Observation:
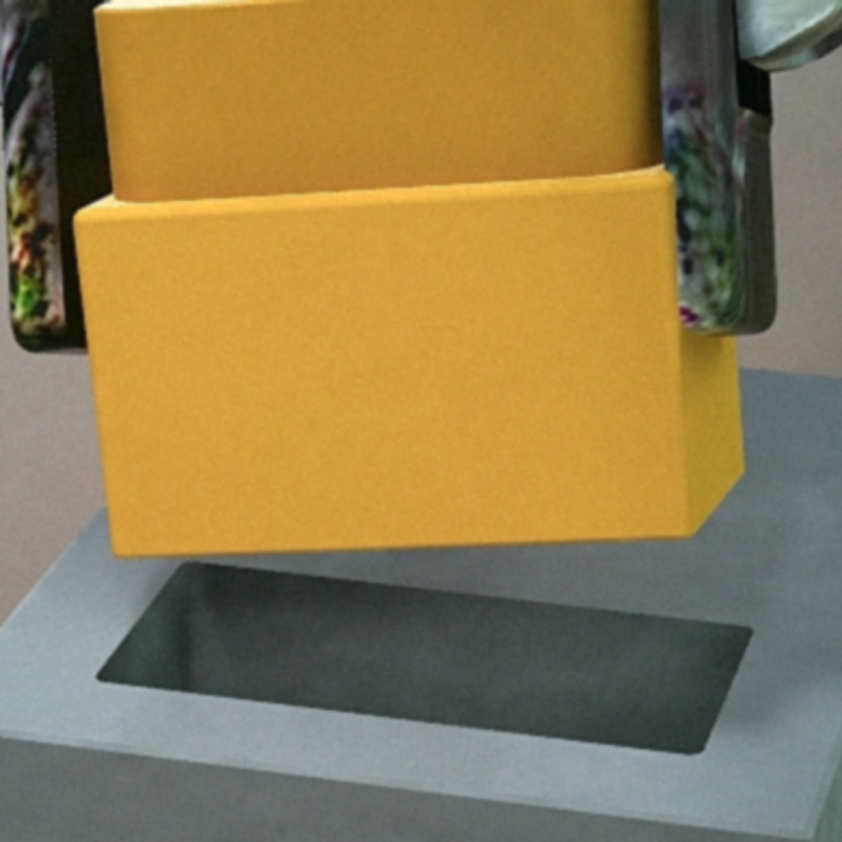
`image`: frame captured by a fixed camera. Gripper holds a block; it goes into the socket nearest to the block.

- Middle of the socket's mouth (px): (429, 653)
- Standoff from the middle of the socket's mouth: 15.8 mm
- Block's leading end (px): (432, 515)

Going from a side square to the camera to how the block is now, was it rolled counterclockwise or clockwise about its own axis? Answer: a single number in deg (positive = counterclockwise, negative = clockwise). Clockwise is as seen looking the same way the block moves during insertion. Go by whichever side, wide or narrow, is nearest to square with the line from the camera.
-15

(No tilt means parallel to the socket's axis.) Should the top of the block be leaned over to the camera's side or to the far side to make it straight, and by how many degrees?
To the camera's side, 10 degrees.

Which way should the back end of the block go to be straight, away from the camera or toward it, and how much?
Toward the camera, 10 degrees.
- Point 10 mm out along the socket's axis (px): (431, 567)
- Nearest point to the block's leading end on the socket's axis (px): (432, 517)

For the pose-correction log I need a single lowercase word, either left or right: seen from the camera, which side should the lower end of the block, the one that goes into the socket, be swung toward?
left

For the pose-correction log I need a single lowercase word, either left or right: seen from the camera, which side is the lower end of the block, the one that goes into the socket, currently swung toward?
right
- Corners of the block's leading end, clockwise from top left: (109, 559), (199, 493), (747, 472), (692, 539)
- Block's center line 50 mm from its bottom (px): (388, 45)
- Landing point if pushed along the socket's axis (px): (429, 651)
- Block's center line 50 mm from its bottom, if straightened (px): (444, 60)
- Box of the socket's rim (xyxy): [91, 560, 755, 756]
